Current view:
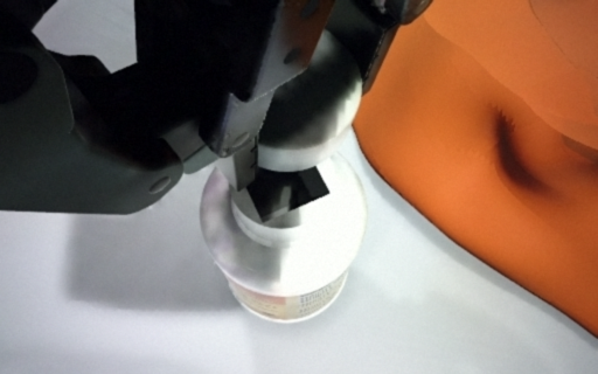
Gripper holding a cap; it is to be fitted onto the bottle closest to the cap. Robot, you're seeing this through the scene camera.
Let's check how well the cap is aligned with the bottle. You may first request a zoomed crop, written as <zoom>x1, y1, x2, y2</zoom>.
<zoom>130, 0, 420, 290</zoom>
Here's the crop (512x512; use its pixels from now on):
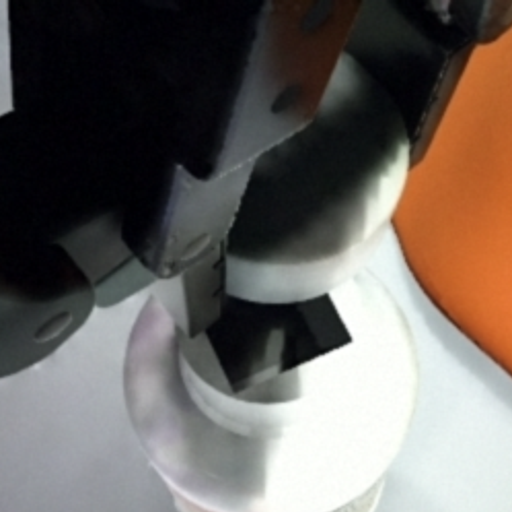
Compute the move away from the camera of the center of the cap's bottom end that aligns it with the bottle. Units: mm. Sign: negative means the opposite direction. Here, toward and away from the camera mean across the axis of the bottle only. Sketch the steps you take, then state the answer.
Lower end at (273, 190), bottle at (268, 313)
Gap along the axis ≈ 7.0 mm
Pushed straight on, it lands at (273, 213)
Its miss has a component of 100.3 px away from the camera
Scale that way ≈ 5.33 px/mm
Offset = 100.3 / 5.33 = 18.8 mm
=> -18.8
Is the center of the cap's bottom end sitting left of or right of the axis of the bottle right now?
right
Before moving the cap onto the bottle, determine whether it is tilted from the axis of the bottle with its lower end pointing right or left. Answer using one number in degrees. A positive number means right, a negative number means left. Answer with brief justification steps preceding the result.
Lower end at (273, 190)
10 mm back along its center line: (277, 160)
If it were straight, that would be at (272, 155)
The difference has a component of 4.8 px right
At about 6.52 px/mm, that's 4.8 / 6.52 = 0.7 mm
Its back end leans asin(0.7 / 10) = 4° that way, so its lower end points left
=> -4
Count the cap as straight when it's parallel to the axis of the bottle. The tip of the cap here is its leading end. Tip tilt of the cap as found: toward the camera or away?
As found, the tip is tilted 5° away from the camera.
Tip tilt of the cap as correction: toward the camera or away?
As correction, the tip should be tilted 5° toward the camera.
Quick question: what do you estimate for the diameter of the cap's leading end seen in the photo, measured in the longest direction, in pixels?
238 px
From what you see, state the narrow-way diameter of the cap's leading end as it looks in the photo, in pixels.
213 px
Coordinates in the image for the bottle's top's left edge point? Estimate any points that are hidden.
(172, 318)
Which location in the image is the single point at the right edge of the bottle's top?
(363, 309)
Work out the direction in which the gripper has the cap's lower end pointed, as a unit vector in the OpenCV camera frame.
[-0.09, 0.32, 0.94]
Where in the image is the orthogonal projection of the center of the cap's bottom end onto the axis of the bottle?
(267, 295)
